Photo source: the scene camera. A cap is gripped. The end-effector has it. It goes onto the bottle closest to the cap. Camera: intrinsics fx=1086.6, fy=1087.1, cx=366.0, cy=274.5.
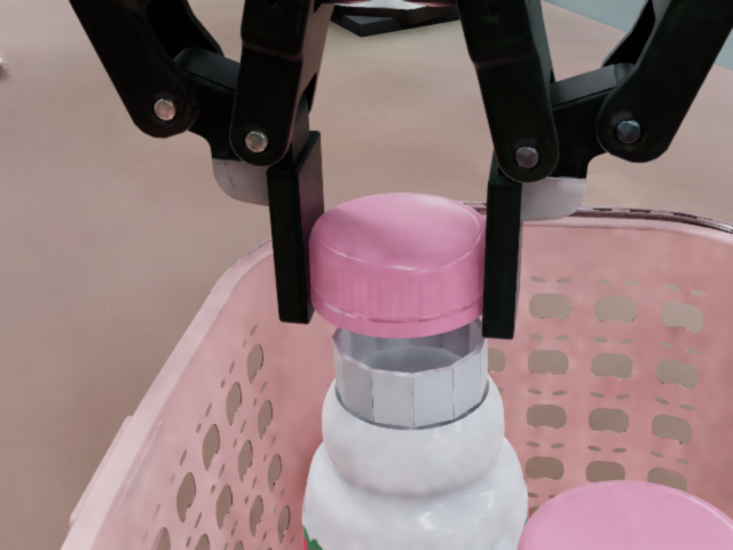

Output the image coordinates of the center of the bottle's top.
(409, 332)
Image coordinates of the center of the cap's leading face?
(401, 292)
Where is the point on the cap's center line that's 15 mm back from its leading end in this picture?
(400, 230)
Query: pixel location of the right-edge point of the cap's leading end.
(491, 290)
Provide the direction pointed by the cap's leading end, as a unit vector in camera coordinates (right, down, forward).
[0.03, 0.89, 0.45]
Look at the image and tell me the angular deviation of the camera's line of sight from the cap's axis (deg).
62°
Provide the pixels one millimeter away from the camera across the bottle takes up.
2.3
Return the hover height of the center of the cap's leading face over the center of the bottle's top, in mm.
8.7 mm
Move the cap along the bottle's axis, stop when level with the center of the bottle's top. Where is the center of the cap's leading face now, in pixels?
(402, 325)
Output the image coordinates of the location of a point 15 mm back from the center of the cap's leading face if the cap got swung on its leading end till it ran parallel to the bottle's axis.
(399, 231)
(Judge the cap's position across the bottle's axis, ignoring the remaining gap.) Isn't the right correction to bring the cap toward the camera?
Yes
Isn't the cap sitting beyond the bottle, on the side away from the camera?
Yes
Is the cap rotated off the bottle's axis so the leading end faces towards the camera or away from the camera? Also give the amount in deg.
towards, 1°
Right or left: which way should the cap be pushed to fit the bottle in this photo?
It should be pushed to the right.
